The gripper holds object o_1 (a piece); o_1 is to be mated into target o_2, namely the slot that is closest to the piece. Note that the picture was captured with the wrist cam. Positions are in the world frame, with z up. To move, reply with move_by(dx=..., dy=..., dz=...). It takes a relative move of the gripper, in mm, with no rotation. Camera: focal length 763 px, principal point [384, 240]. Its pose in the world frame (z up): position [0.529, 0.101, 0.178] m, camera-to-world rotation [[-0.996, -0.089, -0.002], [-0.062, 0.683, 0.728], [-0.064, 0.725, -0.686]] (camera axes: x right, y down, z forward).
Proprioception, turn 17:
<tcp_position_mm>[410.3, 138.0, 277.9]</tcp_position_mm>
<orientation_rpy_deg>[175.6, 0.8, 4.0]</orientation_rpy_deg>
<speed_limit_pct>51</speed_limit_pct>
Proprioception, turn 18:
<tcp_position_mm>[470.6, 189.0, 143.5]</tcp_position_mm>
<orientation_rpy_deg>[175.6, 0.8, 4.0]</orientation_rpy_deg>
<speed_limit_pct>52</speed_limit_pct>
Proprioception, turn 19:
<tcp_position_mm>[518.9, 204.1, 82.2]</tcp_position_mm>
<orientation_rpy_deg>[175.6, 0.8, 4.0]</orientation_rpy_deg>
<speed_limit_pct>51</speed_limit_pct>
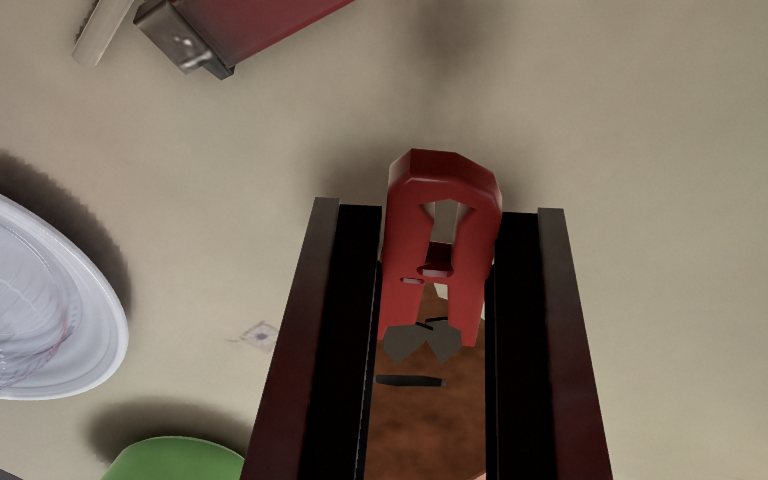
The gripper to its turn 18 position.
move_by(dx=-48.3, dy=-15.1, dz=61.3)
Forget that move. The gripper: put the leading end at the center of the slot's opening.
move_by(dx=1.3, dy=17.6, dz=-5.6)
